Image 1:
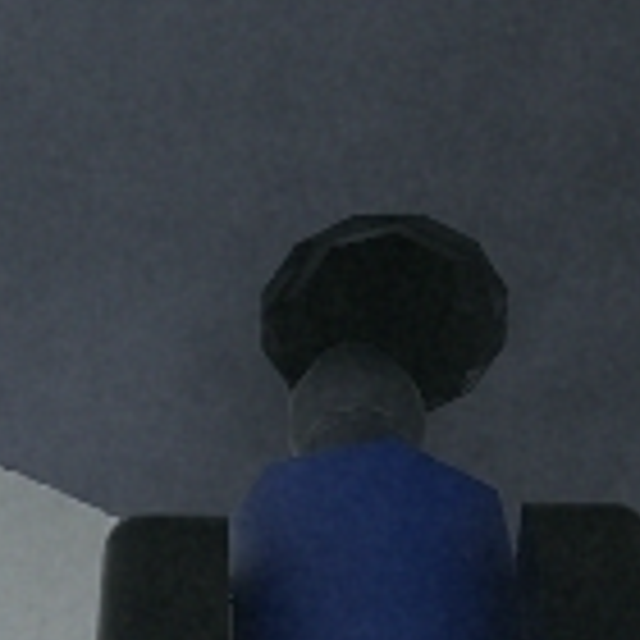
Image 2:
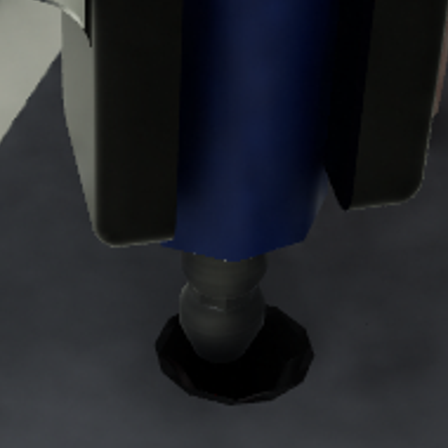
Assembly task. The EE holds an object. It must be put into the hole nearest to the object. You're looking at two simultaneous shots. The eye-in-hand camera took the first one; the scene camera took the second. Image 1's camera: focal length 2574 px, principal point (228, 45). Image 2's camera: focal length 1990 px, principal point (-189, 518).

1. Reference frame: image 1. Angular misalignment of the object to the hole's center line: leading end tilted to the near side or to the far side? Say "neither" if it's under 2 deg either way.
neither

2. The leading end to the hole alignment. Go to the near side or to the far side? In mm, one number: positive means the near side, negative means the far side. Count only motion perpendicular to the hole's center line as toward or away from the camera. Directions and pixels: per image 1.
1.9

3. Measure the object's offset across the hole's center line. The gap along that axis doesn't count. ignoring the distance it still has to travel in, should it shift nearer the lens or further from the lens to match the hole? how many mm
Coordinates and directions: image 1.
nearer the lens, 1.9 mm

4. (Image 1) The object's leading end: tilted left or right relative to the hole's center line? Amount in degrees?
right, 1 deg

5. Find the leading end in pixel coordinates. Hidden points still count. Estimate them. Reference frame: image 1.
(353, 373)

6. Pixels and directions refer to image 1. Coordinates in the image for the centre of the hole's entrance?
(384, 319)

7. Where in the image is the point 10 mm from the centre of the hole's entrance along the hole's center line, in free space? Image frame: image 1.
(396, 415)

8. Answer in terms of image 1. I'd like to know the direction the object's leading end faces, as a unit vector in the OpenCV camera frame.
[0.01, -0.46, 0.89]

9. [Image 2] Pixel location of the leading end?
(219, 347)

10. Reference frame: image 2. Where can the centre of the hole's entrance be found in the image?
(233, 350)

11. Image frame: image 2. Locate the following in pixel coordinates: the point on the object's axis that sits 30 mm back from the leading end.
(234, 92)

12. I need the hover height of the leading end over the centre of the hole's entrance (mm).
2.6 mm

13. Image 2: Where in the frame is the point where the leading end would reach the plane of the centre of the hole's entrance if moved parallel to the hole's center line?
(217, 367)

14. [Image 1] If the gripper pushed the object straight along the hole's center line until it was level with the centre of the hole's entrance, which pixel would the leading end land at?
(350, 348)

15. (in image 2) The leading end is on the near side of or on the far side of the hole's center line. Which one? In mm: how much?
near side, 2.6 mm
